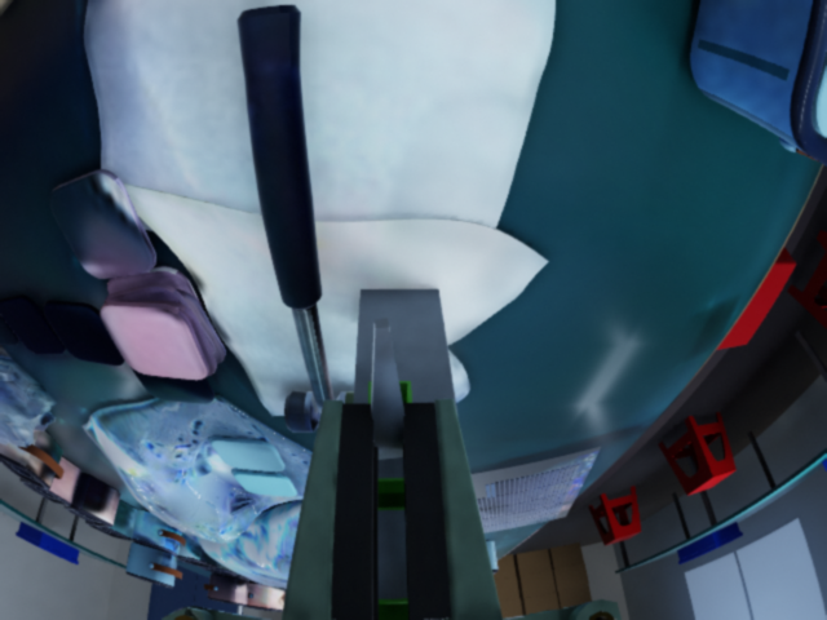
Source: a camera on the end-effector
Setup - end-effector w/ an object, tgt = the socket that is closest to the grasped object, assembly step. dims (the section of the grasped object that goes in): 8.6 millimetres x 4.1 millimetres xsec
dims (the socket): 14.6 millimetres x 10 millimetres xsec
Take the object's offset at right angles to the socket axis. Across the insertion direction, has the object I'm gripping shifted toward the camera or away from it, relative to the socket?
It has shifted away from the camera.

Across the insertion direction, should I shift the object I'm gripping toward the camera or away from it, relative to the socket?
I should shift it toward the camera.

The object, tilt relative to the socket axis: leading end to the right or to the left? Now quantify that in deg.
Right, 1 deg

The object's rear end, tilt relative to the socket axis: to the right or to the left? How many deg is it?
Left, 1 deg

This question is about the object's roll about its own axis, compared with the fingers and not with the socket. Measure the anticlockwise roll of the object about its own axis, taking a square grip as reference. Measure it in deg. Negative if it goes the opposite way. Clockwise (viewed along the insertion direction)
6

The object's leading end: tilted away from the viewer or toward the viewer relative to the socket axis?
Away

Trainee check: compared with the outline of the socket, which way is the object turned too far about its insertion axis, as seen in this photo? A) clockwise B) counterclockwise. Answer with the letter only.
B

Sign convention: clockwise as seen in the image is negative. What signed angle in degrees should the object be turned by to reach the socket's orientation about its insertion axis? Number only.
-5

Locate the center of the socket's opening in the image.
(392, 494)

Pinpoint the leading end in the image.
(391, 452)

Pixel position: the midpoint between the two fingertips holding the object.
(389, 432)

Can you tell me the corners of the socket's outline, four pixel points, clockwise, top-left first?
(371, 481), (412, 480), (414, 506), (371, 507)

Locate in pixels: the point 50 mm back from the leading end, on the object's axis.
(384, 362)

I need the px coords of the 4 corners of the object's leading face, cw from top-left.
(376, 448), (403, 445), (405, 457), (378, 459)

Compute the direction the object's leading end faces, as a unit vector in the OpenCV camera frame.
[-0.02, 0.66, 0.75]

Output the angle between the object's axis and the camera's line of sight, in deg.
20 deg

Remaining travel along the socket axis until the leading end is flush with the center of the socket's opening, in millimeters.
24 mm

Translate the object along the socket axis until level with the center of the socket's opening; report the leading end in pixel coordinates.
(391, 481)
